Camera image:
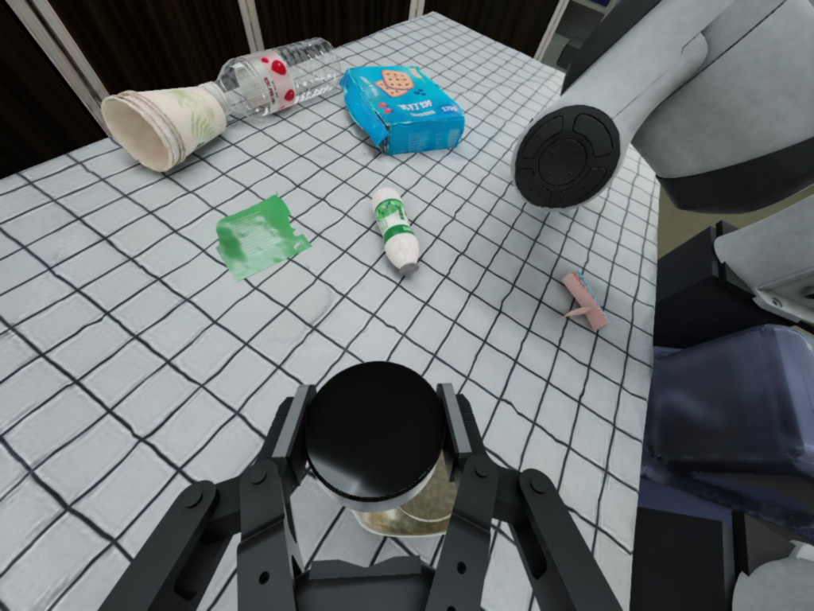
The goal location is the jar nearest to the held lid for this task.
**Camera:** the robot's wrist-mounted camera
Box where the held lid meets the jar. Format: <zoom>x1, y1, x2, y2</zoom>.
<zoom>220, 231, 600, 611</zoom>
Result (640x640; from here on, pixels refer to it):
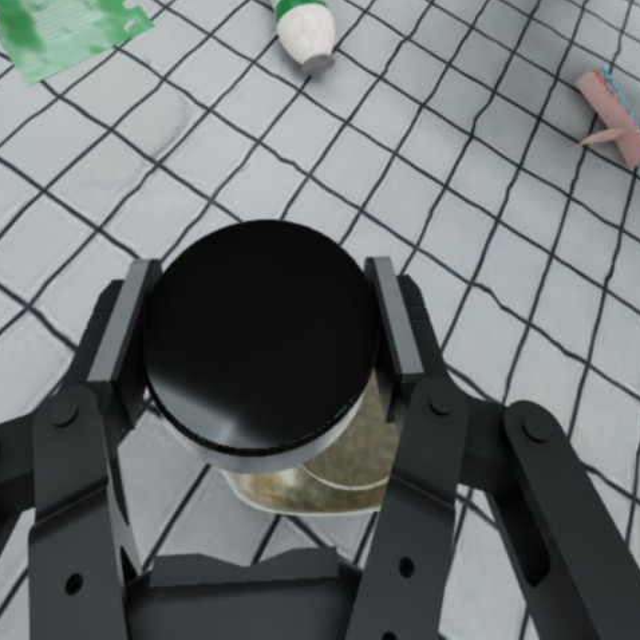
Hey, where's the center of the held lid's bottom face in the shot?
(263, 342)
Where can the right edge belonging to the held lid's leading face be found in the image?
(369, 338)
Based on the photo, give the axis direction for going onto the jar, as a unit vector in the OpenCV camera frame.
[-0.17, 0.48, 0.86]
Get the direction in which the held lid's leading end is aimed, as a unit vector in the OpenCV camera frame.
[-0.05, 0.74, 0.67]
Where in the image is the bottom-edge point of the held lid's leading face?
(255, 474)
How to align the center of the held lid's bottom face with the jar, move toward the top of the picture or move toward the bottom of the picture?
Down
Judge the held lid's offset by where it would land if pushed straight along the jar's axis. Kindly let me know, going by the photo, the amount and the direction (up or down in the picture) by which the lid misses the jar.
Up, 12.5 mm
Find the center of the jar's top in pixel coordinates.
(353, 390)
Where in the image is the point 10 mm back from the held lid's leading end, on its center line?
(262, 326)
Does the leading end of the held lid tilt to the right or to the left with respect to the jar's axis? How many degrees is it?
Right, 6°
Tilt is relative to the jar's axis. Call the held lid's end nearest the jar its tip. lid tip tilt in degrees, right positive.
6
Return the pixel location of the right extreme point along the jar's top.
(429, 389)
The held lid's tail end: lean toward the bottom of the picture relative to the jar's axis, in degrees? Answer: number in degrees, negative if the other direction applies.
-19
